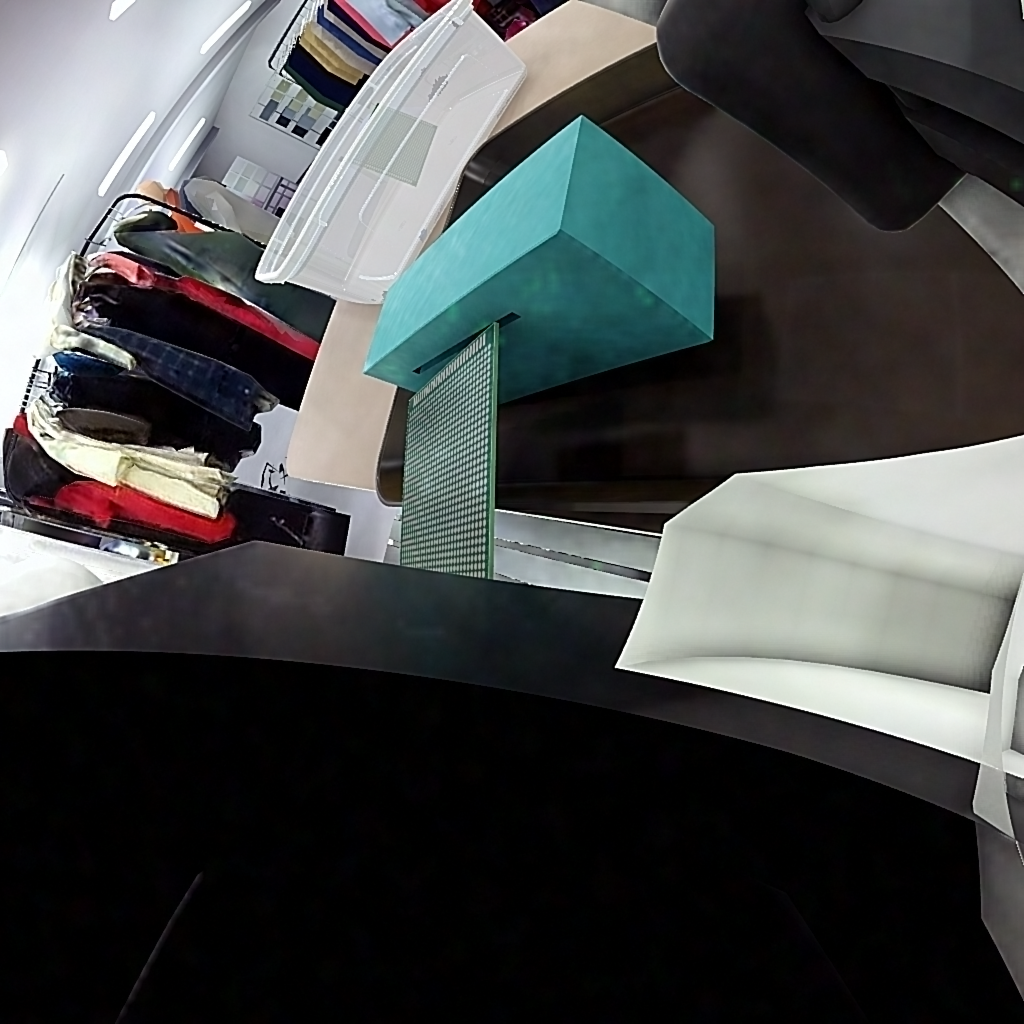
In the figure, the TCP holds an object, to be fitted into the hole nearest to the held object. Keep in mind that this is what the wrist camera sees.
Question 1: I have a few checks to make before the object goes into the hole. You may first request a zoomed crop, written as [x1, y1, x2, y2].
[240, 250, 600, 610]
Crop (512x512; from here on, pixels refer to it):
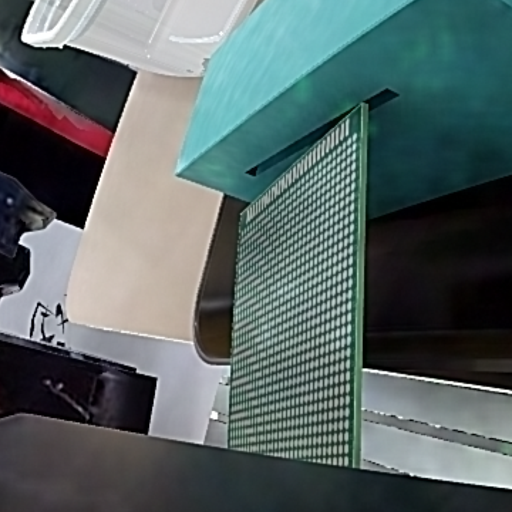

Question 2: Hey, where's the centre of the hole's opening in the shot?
(309, 139)

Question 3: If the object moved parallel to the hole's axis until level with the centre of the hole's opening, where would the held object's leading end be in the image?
(300, 138)

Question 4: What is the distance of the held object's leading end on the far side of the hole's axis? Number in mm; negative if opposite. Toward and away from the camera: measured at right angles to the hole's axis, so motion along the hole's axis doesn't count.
1

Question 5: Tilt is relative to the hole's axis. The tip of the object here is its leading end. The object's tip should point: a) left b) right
b

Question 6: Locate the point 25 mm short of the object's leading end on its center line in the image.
(288, 250)

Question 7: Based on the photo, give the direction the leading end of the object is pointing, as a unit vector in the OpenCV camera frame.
[0.01, -0.99, 0.17]

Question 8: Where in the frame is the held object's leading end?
(293, 166)

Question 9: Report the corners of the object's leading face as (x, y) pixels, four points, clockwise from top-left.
(240, 213), (362, 101), (368, 103), (245, 214)

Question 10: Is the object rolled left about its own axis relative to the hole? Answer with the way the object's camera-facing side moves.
Yes

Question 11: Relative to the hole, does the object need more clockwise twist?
Yes.

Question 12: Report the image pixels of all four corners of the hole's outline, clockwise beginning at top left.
(244, 172), (386, 88), (400, 95), (255, 176)

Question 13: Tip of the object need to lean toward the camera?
Yes

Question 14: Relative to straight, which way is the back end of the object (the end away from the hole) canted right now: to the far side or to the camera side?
Camera side
